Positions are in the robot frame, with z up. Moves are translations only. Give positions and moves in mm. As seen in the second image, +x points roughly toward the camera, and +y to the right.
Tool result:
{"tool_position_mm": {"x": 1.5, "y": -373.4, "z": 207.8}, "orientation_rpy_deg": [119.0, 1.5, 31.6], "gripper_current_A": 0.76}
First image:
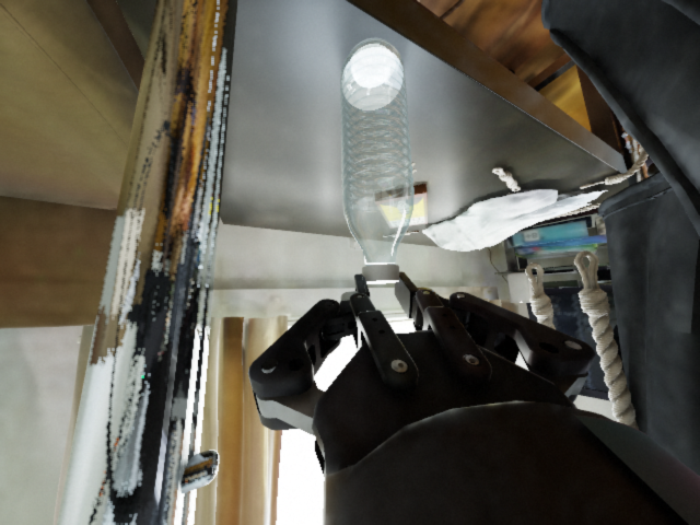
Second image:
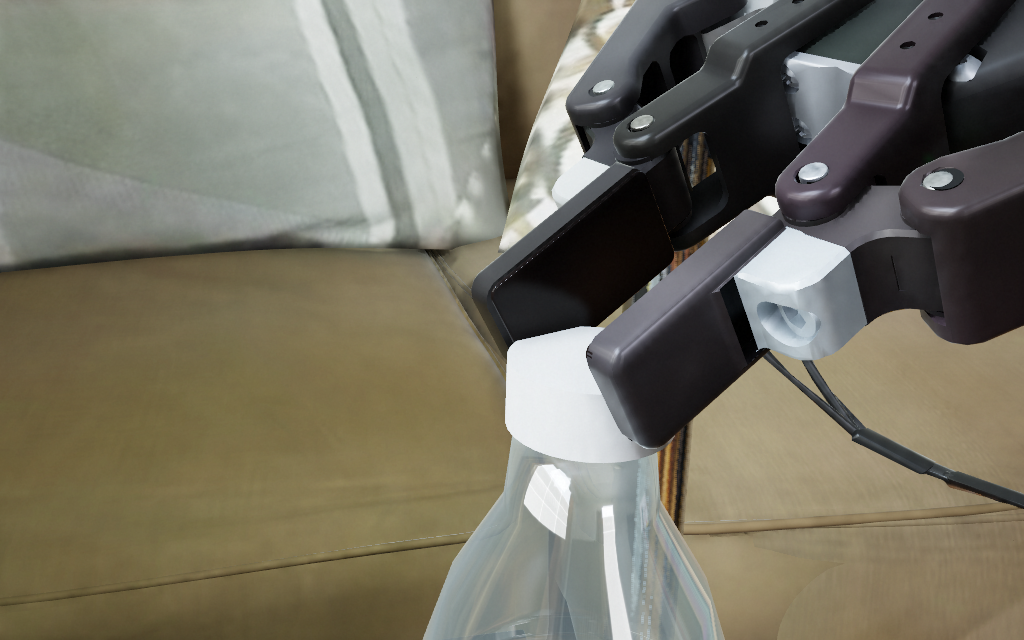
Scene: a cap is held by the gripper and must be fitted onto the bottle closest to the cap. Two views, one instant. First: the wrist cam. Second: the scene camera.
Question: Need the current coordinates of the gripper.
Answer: {"x": 1.5, "y": -373.4, "z": 207.8}

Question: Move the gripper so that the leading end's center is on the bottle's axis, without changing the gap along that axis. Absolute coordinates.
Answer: {"x": 2.9, "y": -374.5, "z": 207.8}
